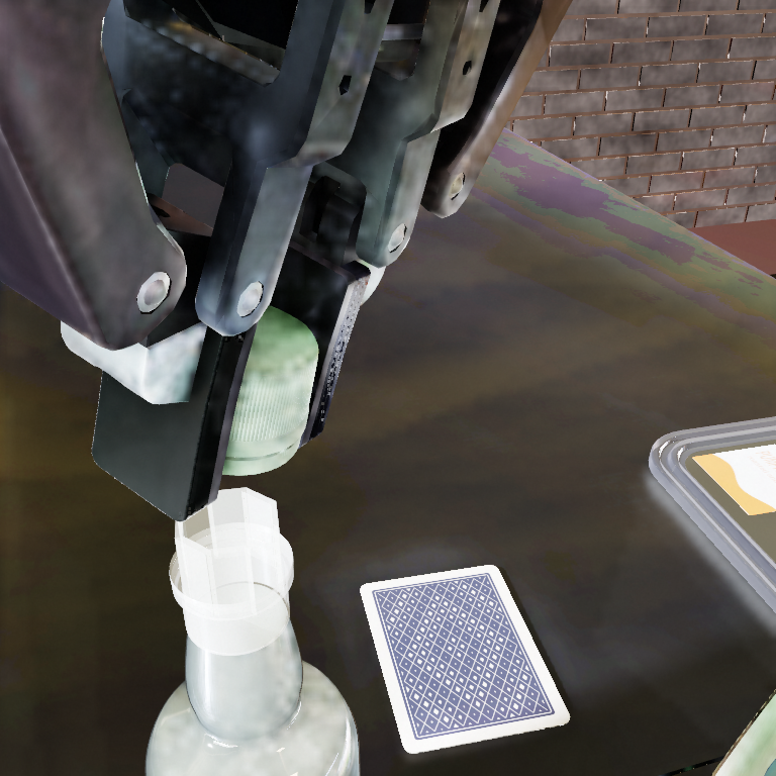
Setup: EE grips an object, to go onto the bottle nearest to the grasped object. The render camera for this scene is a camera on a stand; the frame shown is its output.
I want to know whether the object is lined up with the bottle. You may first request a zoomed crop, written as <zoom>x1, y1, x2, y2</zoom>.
<zoom>110, 390, 420, 700</zoom>
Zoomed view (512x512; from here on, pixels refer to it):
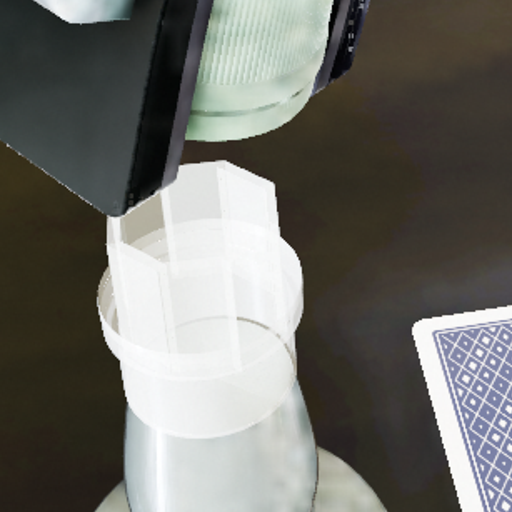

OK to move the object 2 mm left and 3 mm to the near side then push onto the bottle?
Not yet. That move goes the wrong way. Tilt the object's top 12° left and 5° to the far side, pivoting on its bottom. Move the object 2 mm left and 3 mm to the far side. Then slide it straight on.

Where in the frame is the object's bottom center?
(197, 66)

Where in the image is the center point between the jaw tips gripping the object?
(169, 94)

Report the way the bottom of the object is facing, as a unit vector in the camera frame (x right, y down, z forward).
[-0.22, 0.82, 0.53]

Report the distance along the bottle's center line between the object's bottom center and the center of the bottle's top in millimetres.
22 mm

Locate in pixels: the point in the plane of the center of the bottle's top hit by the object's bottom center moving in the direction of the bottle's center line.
(214, 227)
